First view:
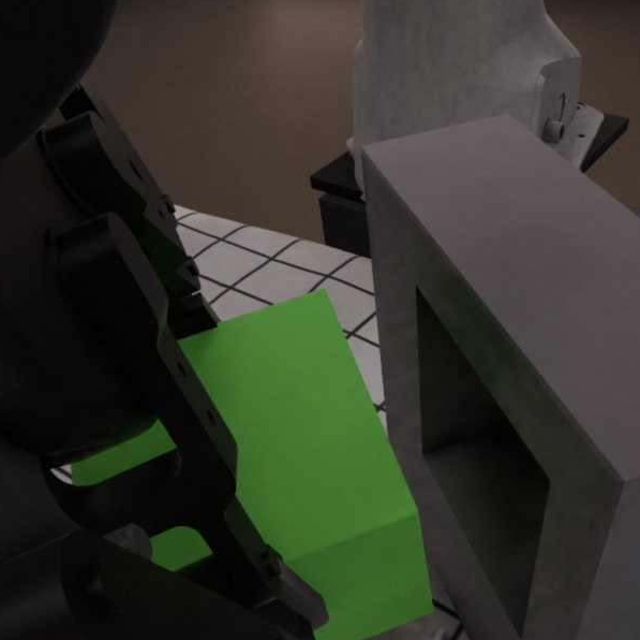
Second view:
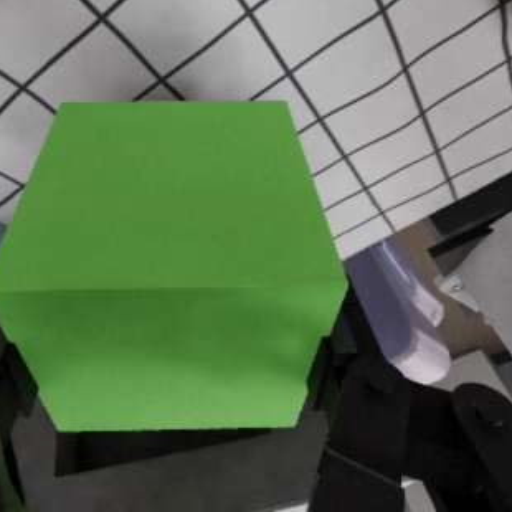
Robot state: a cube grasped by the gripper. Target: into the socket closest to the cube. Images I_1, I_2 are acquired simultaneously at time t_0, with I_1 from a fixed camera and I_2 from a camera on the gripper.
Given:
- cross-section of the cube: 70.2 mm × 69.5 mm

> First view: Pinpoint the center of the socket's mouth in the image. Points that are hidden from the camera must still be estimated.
[468, 464]
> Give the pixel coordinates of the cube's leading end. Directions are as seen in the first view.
[382, 457]
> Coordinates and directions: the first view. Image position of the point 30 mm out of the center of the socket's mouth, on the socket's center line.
[366, 498]
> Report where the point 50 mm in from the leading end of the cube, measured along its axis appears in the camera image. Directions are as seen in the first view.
[209, 520]
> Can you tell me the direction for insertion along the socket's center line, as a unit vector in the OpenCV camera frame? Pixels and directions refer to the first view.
[0.94, -0.29, 0.20]
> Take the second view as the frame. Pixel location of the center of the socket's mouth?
[154, 349]
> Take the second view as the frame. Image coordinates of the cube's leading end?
[178, 324]
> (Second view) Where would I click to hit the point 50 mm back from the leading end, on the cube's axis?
[173, 227]
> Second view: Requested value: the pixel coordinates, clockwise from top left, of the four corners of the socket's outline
[62, 283], [226, 257], [271, 433], [54, 478]
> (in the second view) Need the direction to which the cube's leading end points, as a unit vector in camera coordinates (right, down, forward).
[0.00, 0.76, 0.65]
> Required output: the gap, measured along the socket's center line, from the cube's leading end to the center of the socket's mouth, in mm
21.7 mm
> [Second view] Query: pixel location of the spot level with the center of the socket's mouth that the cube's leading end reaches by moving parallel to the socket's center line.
[181, 348]
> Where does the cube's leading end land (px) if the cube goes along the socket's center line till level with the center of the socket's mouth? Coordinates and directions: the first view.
[453, 434]
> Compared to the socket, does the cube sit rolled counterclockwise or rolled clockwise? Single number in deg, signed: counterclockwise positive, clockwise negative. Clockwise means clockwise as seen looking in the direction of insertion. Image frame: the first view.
-9
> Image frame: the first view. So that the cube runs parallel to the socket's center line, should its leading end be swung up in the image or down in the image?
Down
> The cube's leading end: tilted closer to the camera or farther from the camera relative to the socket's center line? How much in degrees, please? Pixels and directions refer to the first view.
Closer, 6°
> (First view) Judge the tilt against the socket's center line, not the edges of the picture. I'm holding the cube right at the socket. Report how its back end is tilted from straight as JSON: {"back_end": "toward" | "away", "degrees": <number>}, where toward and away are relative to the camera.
{"back_end": "away", "degrees": 6}
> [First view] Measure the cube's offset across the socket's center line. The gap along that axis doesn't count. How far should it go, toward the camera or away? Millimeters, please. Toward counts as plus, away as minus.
+5.0 mm
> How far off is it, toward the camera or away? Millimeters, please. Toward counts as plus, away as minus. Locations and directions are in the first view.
-5.0 mm
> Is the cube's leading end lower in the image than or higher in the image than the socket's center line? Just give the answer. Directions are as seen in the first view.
Higher
